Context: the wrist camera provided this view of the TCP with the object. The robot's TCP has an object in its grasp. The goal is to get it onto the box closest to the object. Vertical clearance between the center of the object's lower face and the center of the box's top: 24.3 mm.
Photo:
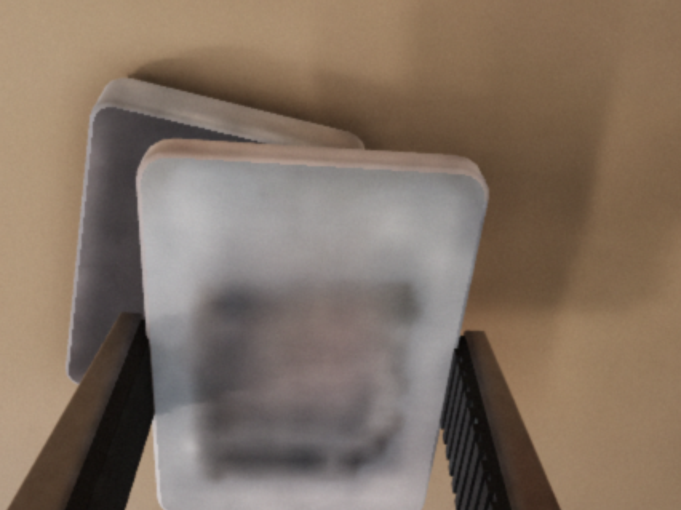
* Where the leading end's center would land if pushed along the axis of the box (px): (303, 271)
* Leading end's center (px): (303, 343)

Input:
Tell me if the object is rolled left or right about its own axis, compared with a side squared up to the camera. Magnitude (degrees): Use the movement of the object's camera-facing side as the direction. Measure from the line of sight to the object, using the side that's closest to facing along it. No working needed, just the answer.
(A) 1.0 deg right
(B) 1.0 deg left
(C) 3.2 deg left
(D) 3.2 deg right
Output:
D

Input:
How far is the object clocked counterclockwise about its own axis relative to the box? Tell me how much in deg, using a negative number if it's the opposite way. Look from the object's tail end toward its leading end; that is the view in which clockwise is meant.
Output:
11.3
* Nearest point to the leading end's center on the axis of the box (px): (188, 358)
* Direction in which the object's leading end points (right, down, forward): [-0.05, -0.50, 0.87]
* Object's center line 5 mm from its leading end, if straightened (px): (302, 360)
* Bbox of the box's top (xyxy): [61, 95, 376, 420]
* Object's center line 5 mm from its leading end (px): (303, 358)
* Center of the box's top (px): (202, 285)

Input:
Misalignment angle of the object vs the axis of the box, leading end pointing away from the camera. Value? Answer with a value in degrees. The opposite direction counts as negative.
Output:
5.6

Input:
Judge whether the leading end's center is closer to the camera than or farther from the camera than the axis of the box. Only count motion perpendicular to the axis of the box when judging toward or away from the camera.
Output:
Closer

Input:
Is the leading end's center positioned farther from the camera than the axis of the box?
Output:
No
